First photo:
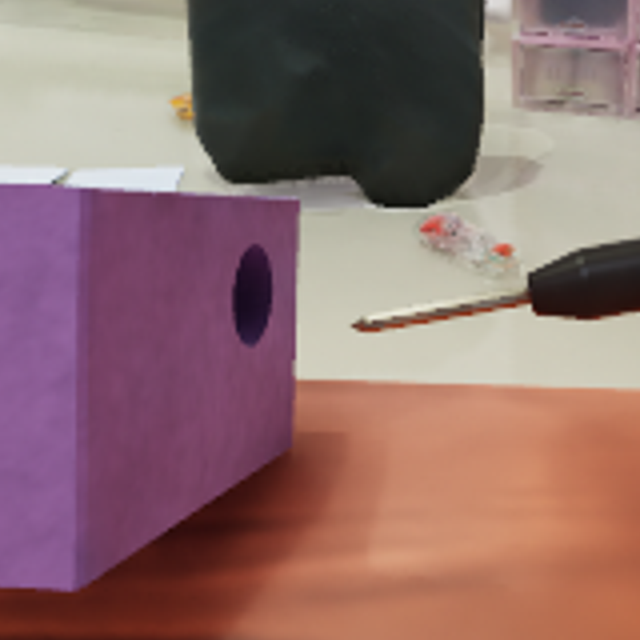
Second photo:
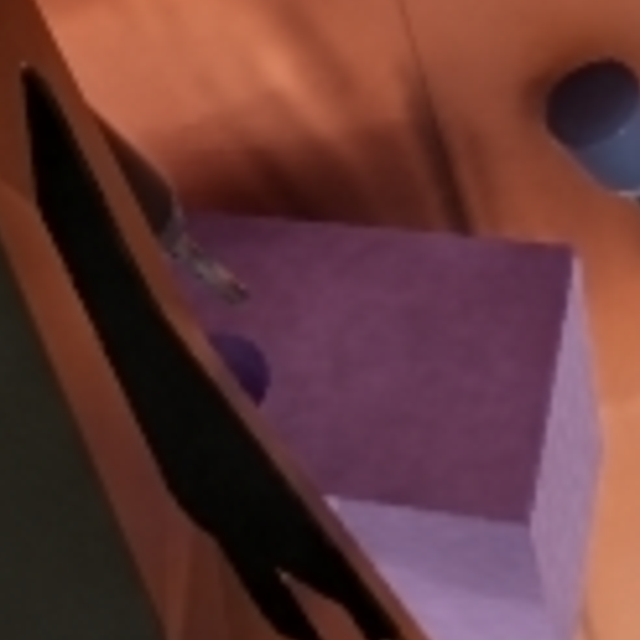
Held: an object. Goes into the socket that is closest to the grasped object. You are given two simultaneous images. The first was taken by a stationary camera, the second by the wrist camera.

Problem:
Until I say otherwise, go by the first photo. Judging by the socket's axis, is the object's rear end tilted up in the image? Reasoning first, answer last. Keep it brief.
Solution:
Leading end at (347, 327)
30 mm back along its center line: (590, 283)
If it were straight, that would be at (594, 340)
The difference has a component of 57.1 px up in the image
At about 8.17 px/mm, that's 57.1 / 8.17 = 7.0 mm
Its rear end leans asin(7.0 / 30) = 13° that way, so its leading end points down in the image
Answer: Yes
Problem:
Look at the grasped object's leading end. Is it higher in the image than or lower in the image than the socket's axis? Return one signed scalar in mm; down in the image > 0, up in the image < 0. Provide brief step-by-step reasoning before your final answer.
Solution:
Leading end at (347, 327), socket at (253, 295)
Gap along the axis ≈ 14.1 mm
Pushed straight in, it lands at (233, 322)
Its miss has a component of 27.5 px down in the image
Scale that way ≈ 8.02 px/mm
Offset = 27.5 / 8.02 = 3.4 mm
Answer: 3.4
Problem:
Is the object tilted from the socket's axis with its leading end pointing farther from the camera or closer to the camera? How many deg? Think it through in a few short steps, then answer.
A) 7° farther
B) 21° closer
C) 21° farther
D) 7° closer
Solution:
If it were straight, the object would be seen about 74° from end-on
It's seen about 81° from end-on
Its rear end leans 81 - 74 = 7° farther from the camera, so its leading end points closer to the camera
Answer: D
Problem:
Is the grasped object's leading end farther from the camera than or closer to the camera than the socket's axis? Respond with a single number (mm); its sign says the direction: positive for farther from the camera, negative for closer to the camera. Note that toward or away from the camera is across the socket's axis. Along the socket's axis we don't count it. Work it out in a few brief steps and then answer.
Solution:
The first photo: leading end at (347, 327), socket at (253, 295)
The second photo: leading end at (247, 304), socket at (214, 381)
Let g be the gap along the axis, d the offset away from the first photo's camera, and s the offset downward in the first photo
s ≈ 3.4 mm
In the first photo it looks 11.0 mm out along the axis: 0.93 g + 0.36 d = 11.0
In the second photo it looks 6.8 mm across the axis (right is positive): -0.74 d + 0.67 s = 6.8
Solving: g = 14.2 mm, d = -6.1 mm
Answer: -6.1
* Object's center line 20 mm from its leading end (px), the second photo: (171, 239)
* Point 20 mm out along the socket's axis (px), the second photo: (174, 291)
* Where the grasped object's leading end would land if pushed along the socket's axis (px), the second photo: (271, 366)
